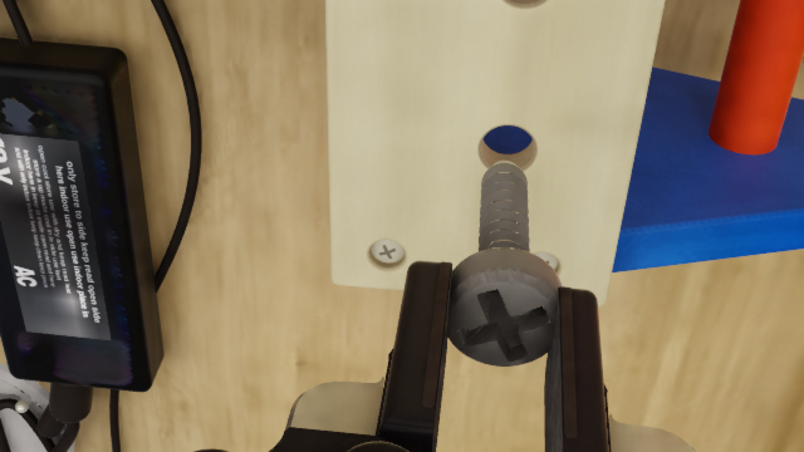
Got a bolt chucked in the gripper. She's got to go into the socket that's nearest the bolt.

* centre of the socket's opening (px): (507, 150)
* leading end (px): (504, 172)
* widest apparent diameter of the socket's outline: 55 px
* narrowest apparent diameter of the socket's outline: 47 px
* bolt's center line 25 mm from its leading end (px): (504, 240)
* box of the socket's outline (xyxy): [480, 126, 535, 173]
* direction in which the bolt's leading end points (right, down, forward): [0.09, -0.54, 0.84]
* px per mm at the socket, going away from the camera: 3.8
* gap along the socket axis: 0.0206 m
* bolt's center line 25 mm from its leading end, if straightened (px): (503, 245)
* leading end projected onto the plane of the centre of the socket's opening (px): (505, 122)
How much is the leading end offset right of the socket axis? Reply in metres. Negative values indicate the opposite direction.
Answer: -0.0006
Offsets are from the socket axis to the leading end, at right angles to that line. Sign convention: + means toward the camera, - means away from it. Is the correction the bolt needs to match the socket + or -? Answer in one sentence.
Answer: The correction is -.
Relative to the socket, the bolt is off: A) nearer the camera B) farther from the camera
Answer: A
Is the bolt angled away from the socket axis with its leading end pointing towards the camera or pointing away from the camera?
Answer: away
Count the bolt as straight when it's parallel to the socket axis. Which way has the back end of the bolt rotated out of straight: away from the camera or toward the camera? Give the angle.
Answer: Toward the camera, 3°
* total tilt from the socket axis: 3 degrees
